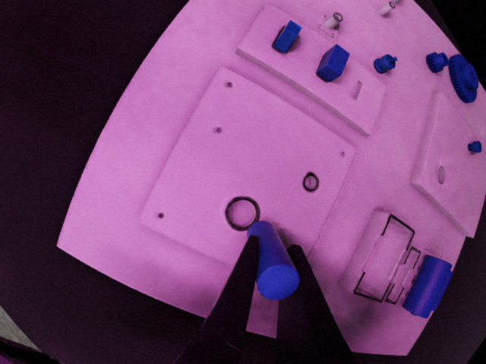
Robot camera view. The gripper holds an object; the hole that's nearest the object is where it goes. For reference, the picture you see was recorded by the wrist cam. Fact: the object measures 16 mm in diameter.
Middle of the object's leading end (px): [261, 234]
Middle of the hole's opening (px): [242, 213]
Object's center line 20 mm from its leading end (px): [267, 249]
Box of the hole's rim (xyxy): [228, 200, 256, 227]
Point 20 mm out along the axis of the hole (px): [250, 220]
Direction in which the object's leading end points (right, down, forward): [-0.06, -0.18, 0.98]
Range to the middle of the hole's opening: 15.4 cm
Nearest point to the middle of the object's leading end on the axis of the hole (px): [250, 220]
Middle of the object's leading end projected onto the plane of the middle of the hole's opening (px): [252, 226]
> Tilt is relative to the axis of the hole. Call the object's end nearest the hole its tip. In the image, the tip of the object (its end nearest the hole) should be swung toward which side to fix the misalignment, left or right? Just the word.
left
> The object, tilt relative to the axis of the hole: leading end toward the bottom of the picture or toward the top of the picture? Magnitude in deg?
7.7 degrees up
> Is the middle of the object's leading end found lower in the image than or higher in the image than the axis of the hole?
Lower
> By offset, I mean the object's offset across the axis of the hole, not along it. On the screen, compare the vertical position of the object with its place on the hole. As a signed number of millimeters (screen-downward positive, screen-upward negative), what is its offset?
+8.1 mm
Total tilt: 11.2 degrees
